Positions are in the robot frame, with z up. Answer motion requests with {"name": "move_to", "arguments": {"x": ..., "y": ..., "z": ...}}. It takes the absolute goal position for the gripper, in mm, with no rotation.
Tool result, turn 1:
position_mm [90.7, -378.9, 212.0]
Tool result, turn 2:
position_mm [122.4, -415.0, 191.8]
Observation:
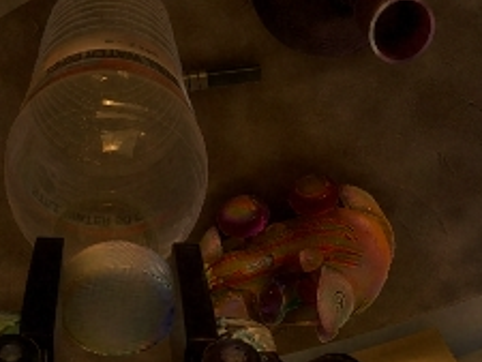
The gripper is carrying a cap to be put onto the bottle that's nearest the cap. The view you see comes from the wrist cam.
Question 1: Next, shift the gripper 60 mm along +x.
{"name": "move_to", "arguments": {"x": 182.4, "y": -415.0, "z": 191.8}}
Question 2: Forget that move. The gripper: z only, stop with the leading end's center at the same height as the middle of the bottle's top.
{"name": "move_to", "arguments": {"x": 122.4, "y": -415.0, "z": 184.1}}
